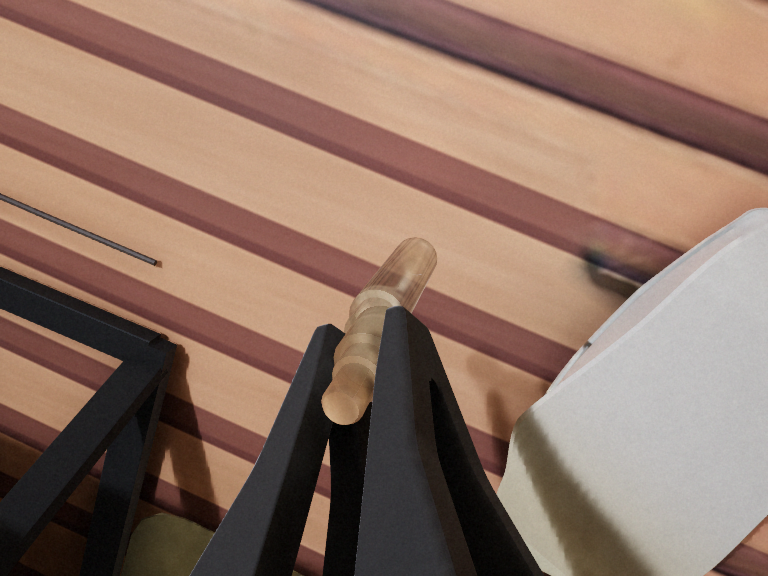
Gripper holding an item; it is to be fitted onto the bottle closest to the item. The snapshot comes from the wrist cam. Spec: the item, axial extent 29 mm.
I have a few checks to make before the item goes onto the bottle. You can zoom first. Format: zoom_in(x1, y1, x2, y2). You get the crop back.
zoom_in(330, 250, 490, 410)
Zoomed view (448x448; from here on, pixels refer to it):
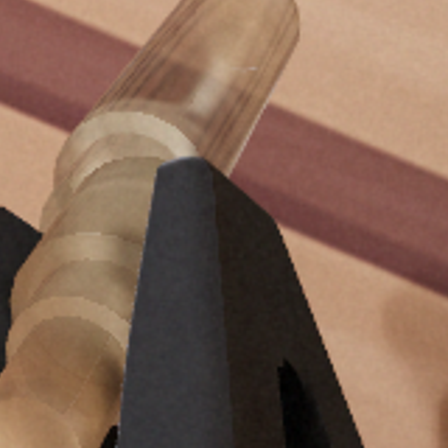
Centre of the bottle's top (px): (102, 233)
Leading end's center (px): (151, 238)
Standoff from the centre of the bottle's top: 0.40 cm
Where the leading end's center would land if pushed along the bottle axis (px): (162, 219)
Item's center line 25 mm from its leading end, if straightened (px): (68, 377)
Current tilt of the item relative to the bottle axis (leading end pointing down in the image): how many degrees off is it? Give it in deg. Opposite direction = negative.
-6
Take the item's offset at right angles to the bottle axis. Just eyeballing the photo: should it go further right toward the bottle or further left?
It should go further left.
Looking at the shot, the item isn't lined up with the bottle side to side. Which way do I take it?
Left
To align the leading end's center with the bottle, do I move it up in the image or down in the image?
Down
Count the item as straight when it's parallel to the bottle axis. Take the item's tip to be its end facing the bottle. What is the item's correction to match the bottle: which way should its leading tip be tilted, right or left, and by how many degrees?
Left, 3 degrees
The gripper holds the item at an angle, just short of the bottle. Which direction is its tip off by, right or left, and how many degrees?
Right, 3 degrees
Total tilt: 7°
